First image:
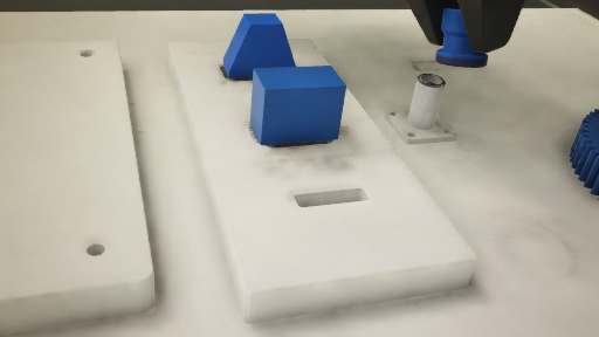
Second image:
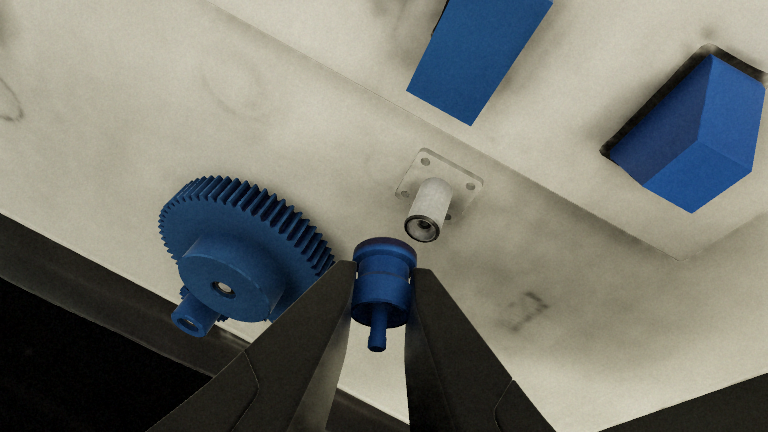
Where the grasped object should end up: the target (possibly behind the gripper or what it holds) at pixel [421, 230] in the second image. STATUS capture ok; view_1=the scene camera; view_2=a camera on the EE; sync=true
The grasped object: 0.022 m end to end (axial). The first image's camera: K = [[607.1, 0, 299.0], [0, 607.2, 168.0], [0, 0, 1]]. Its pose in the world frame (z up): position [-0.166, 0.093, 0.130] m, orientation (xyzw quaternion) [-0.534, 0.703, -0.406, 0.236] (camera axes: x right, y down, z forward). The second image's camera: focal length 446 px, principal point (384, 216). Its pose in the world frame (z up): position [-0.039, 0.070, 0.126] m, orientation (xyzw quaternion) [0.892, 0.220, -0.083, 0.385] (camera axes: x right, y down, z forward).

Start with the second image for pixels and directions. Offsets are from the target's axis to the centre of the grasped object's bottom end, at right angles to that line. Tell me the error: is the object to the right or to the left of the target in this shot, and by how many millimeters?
To the left, 5.4 millimeters
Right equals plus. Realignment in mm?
5.4 mm
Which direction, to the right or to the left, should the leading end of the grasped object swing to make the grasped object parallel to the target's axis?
right
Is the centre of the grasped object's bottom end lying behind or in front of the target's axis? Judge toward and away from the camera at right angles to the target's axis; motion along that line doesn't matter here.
behind
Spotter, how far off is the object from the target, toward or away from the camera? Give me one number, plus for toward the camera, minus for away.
-4.4 mm
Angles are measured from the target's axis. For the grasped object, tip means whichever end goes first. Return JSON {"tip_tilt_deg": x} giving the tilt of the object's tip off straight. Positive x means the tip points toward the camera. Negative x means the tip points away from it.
{"tip_tilt_deg": 5}
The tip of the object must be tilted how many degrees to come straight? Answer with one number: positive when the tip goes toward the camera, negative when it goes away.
-5°
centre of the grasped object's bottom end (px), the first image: (460, 63)
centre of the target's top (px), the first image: (431, 79)
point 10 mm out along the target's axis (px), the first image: (439, 47)
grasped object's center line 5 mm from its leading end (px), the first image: (463, 46)
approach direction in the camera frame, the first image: [-0.10, 0.82, 0.56]
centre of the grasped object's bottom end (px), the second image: (385, 254)
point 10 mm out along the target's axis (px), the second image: (408, 261)
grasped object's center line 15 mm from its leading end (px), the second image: (379, 315)
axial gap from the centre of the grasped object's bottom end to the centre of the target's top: 7.0 mm
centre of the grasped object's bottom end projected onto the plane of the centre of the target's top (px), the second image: (394, 233)
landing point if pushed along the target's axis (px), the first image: (454, 85)
